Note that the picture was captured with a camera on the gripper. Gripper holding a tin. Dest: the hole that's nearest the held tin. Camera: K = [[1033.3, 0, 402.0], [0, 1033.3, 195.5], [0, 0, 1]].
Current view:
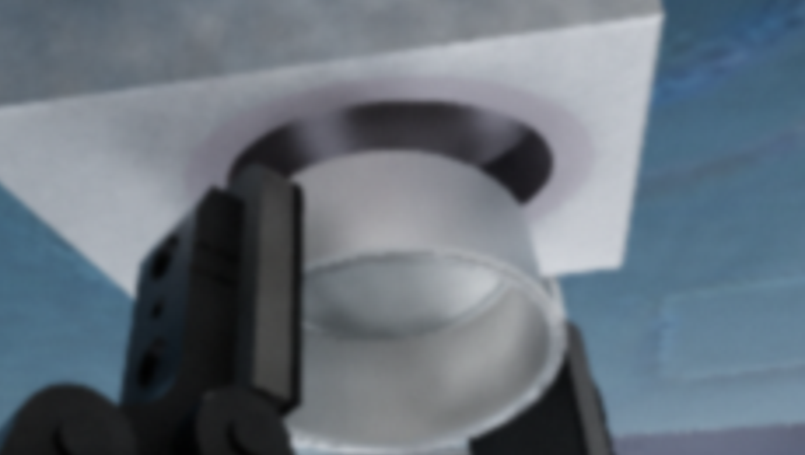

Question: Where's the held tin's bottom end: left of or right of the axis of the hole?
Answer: Left
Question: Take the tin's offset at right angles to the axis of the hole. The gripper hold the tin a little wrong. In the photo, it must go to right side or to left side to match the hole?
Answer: Right side
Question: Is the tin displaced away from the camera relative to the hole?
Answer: Yes
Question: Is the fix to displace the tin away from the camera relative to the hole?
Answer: No
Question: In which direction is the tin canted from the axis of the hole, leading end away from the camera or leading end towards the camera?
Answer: Away
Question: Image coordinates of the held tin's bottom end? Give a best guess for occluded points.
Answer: (383, 252)
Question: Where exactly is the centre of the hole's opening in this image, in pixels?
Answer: (391, 182)
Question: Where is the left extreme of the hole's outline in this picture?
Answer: (228, 195)
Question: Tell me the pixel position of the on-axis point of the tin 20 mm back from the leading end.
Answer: (392, 356)
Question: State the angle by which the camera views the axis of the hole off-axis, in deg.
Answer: 64.5°
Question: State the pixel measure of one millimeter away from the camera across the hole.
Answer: 2.8
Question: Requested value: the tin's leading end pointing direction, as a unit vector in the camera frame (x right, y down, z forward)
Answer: [-0.08, -0.72, 0.69]
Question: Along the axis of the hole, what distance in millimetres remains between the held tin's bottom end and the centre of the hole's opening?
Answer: 7.2 mm
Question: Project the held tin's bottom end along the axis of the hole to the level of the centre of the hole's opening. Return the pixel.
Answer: (380, 211)
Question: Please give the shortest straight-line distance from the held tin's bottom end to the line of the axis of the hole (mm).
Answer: 10.7 mm
